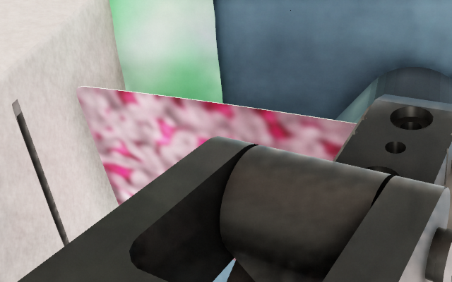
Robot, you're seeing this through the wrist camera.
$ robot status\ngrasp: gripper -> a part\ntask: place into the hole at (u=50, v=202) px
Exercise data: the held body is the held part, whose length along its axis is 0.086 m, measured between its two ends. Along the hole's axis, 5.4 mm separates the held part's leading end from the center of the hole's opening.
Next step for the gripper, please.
Swing the part's tail end 10° further from the camera, pivoting on its leading end. Shift the part 12.5 mm toward the bottom of the picture and 14.2 mm nearer to the camera. Then guide it straight in.

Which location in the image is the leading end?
(104, 167)

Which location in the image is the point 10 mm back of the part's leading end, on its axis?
(132, 173)

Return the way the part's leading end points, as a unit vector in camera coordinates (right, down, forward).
[-0.89, -0.16, 0.42]

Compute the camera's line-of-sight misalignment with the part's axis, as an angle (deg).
53

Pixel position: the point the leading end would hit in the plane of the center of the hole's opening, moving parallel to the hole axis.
(88, 163)
